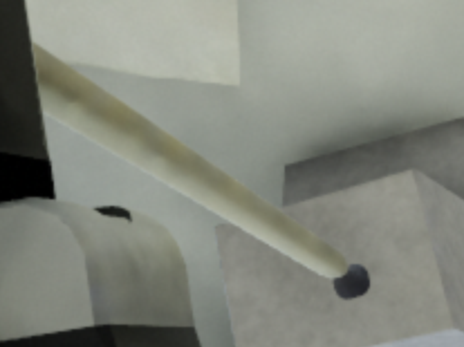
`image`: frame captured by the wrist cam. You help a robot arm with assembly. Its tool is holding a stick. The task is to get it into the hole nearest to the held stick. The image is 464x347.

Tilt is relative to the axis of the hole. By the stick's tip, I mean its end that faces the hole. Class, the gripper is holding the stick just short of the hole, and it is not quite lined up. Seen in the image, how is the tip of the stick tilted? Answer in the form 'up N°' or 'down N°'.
down 3°
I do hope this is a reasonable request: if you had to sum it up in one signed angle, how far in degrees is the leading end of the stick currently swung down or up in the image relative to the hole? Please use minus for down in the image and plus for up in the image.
-3°
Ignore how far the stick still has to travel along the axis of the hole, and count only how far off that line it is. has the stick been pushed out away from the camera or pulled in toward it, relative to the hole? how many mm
pulled in toward the camera, 2.8 mm
